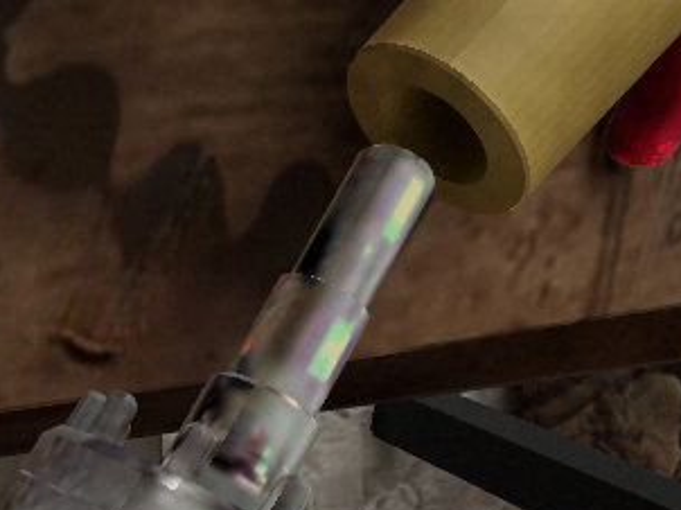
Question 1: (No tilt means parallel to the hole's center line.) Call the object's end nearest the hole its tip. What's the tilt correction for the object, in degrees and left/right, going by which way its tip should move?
14° right

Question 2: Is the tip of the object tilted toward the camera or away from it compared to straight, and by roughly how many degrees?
Away from the camera, 2°

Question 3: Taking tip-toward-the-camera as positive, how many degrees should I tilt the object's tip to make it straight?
2 degrees

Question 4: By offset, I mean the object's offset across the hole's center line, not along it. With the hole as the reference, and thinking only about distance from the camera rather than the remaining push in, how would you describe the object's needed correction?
Further from the camera
